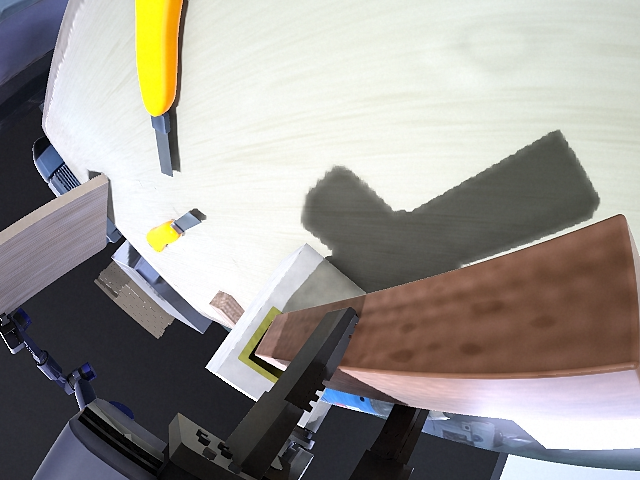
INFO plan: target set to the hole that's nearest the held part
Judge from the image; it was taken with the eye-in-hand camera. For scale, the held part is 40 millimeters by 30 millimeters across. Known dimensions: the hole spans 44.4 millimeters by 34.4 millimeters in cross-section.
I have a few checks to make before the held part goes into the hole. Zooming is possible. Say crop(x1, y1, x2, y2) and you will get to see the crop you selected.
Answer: crop(210, 170, 510, 470)
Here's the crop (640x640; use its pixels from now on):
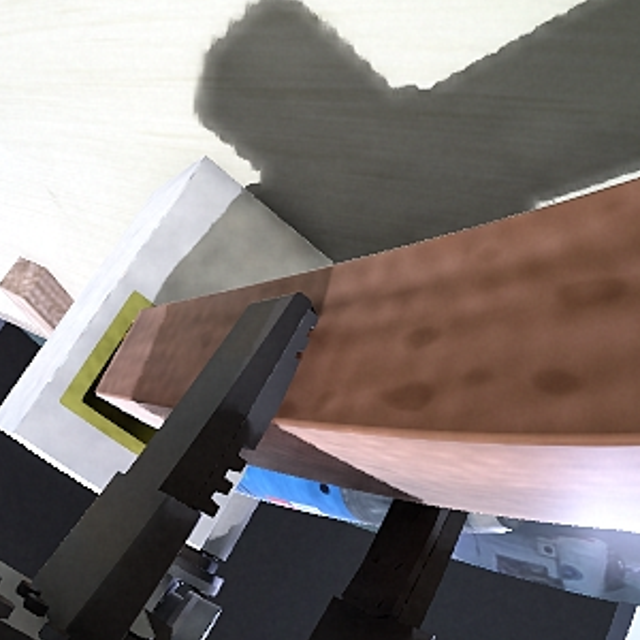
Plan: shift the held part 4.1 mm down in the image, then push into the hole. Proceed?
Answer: No. Turn the held part 4.9° clockwise, as seen from its back end. Then make that move, and push it straight in.
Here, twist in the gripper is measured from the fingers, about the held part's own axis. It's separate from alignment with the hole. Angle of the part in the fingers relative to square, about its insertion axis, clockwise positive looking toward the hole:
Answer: -5.8°
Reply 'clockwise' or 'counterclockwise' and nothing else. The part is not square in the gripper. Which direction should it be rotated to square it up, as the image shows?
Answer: clockwise
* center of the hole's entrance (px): (167,395)
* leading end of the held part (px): (170,382)
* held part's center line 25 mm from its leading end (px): (204,384)
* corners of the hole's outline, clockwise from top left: (140,309), (246,387), (195,476), (80,400)
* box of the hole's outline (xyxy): [80, 309, 246, 476]
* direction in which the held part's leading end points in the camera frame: [-0.45, 0.28, 0.85]
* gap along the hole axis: 3.3 mm
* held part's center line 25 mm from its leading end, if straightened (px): (205,382)
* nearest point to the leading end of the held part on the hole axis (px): (171,395)
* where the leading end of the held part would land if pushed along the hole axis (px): (166,382)
